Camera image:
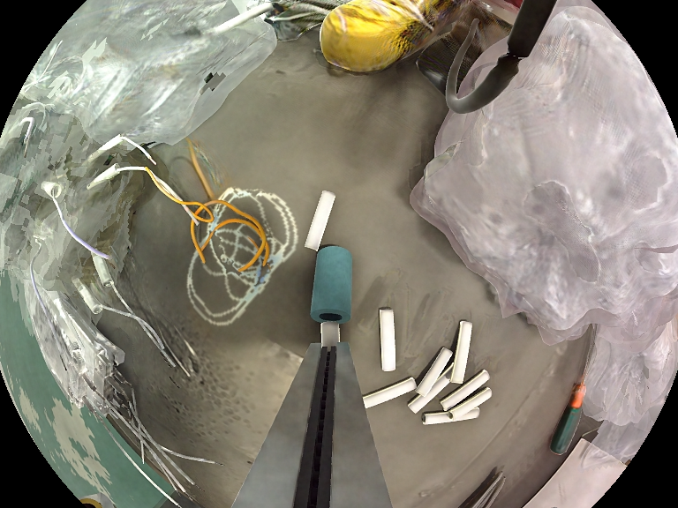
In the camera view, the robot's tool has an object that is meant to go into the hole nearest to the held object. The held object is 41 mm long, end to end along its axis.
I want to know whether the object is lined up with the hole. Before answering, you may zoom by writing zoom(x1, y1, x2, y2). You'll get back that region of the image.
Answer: zoom(260, 270, 360, 370)
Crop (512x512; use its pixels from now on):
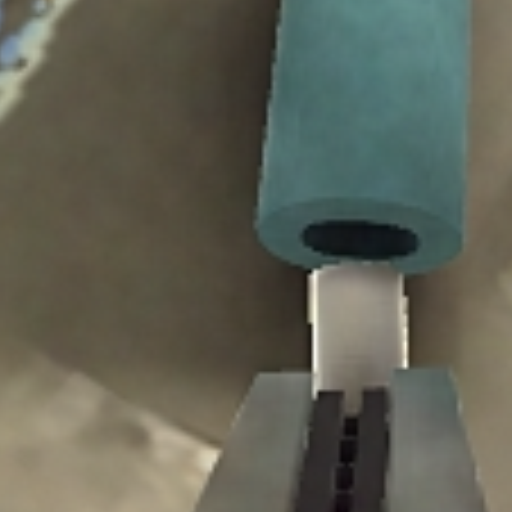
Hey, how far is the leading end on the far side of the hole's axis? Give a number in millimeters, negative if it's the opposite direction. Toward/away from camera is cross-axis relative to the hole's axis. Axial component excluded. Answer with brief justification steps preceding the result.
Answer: Leading end at [356, 271], hole at [360, 240]
Gap along the axis ≈ 3.5 mm
Pushed straight in, it lands at [359, 234]
Its miss has a component of 6.6 px closer to the camera
Scale that way ≈ 4.38 px/mm
Offset = 6.6 / 4.38 = 1.5 mm
So: -1.5
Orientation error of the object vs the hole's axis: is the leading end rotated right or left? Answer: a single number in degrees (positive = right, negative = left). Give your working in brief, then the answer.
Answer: Leading end at [356, 271]
10 mm back along its center line: [361, 384]
If it were straight, that would be at [349, 381]
The difference has a component of 11.8 px right
At about 12.14 px/mm, that's 11.8 / 12.14 = 1.0 mm
Its rear end leans asin(1.0 / 10) = 6° that way, so its leading end points left
So: -6
